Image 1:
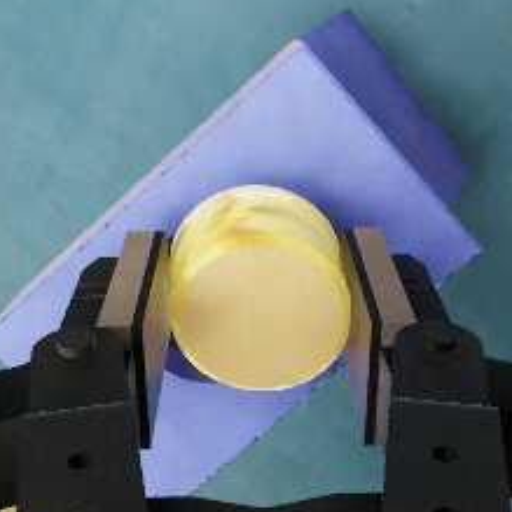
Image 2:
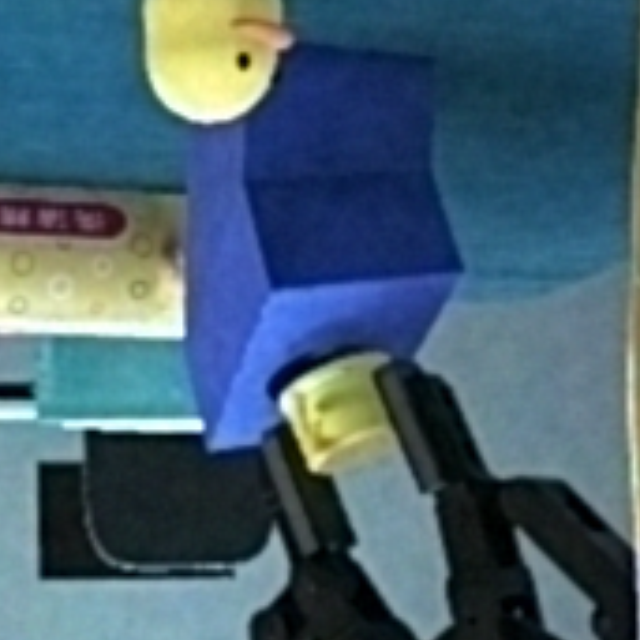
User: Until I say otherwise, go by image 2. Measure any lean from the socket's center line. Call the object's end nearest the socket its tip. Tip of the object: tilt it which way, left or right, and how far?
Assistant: 4.6° to the right
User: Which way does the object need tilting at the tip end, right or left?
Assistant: Right
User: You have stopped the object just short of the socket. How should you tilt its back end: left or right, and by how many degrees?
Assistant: Left, 4.6°
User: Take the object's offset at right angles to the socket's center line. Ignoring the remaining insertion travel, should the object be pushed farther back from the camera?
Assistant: Yes.
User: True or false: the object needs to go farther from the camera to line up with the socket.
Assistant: True
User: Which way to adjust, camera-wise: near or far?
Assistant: Far.
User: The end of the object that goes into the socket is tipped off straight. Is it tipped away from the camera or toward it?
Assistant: toward
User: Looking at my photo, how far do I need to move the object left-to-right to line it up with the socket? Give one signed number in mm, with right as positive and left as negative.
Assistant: -3 mm
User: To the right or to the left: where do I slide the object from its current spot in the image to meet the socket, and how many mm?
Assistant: To the left, 3 mm
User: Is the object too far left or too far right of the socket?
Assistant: right
